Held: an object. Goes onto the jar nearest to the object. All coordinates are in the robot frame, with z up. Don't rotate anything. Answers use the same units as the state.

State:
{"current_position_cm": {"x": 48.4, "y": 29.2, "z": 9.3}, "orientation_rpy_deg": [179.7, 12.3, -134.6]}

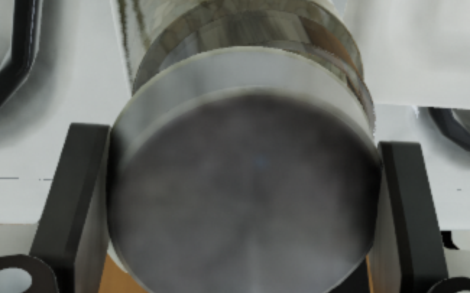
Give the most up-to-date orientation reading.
[179.7, 12.3, -134.6]
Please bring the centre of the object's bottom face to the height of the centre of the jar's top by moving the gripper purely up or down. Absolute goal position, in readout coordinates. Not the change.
{"x": 48.4, "y": 29.2, "z": 9.0}
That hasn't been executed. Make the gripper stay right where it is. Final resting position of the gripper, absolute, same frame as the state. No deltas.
{"x": 48.4, "y": 29.2, "z": 9.3}
